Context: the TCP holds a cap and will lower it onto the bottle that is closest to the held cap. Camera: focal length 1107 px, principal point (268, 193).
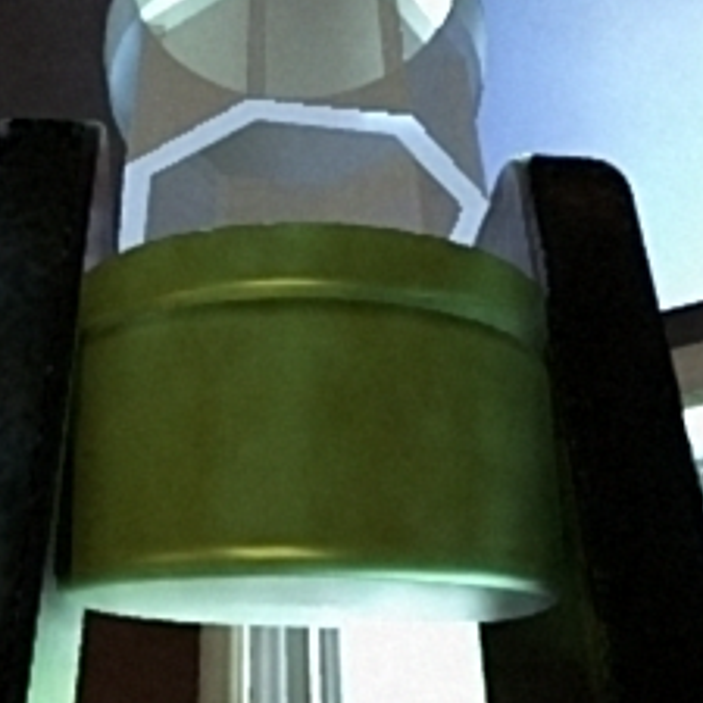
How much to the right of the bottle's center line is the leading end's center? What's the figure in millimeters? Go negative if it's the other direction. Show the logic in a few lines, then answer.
Leading end at (305, 316), bottle at (297, 233)
Gap along the axis ≈ 3.9 mm
Pushed straight on, it lands at (304, 263)
Its miss has a component of 5.5 px to the right
Scale that way ≈ 16.66 px/mm
Offset = 5.5 / 16.66 = 0.3 mm
Final answer: 0.3

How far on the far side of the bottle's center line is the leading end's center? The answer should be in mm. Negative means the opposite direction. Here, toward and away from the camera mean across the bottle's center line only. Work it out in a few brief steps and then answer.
Leading end at (305, 316), bottle at (297, 233)
Gap along the axis ≈ 3.9 mm
Pushed straight on, it lands at (304, 263)
Its miss has a component of 29.7 px further from the camera
Scale that way ≈ 10.44 px/mm
Offset = 29.7 / 10.44 = 2.8 mm
Final answer: 2.8

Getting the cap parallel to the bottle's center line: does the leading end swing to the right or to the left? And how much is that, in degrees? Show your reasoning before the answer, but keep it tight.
Leading end at (305, 316)
10 mm back along its center line: (304, 489)
If it were straight, that would be at (308, 472)
The difference has a component of 4.7 px to the left
At about 18.63 px/mm, that's 4.7 / 18.63 = 0.3 mm
Its tail end leans asin(0.3 / 10) = 2° that way, so its leading end points to the right
Final answer: 2° left

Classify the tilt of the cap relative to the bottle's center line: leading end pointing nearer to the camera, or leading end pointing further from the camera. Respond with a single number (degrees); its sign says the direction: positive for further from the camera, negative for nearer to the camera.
-16

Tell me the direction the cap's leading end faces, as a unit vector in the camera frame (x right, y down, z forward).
[0.02, -0.90, 0.43]

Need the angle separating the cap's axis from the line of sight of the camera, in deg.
71

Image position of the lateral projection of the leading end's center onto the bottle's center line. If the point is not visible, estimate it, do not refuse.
(298, 287)

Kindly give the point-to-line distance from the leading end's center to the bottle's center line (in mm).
2.9
